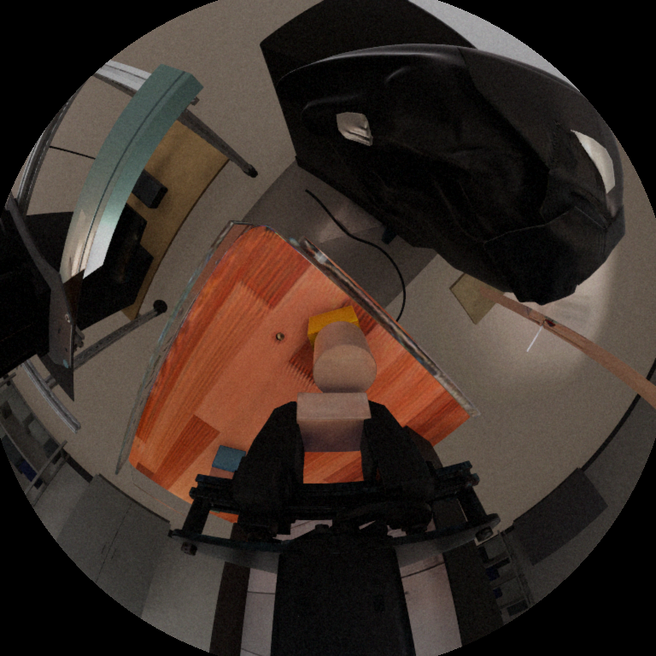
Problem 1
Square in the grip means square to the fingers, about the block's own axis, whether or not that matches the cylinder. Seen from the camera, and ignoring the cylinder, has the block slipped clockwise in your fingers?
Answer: Yes

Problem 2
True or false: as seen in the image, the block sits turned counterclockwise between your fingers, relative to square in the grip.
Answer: False

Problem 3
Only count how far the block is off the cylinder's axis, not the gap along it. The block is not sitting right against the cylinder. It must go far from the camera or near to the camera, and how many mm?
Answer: Near to the camera, by 18 mm.

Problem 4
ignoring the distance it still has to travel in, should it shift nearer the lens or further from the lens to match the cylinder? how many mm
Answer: nearer the lens, 18 mm

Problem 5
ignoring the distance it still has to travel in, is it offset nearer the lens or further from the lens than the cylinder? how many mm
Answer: further from the lens, 18 mm

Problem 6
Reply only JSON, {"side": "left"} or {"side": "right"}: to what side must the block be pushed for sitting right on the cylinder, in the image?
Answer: {"side": "right"}

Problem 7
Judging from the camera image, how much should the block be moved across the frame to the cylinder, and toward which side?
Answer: 9 mm toward the right

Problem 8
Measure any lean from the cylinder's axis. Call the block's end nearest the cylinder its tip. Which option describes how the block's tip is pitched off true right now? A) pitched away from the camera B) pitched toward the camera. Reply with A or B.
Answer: B

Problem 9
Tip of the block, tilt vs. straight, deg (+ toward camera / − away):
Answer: 12.1°
